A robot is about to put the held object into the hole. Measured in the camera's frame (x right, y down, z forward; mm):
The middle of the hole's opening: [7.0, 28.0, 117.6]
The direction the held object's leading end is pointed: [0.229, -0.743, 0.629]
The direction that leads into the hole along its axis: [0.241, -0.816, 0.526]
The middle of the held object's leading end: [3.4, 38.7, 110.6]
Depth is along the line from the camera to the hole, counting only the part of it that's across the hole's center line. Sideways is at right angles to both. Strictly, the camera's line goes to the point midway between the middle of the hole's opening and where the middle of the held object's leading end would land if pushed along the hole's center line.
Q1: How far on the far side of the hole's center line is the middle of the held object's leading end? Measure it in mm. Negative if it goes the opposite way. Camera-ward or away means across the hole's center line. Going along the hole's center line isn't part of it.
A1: 0.0

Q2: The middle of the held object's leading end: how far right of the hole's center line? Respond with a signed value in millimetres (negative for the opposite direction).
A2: -0.4

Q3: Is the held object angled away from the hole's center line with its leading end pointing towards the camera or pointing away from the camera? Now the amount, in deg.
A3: 7.2° away
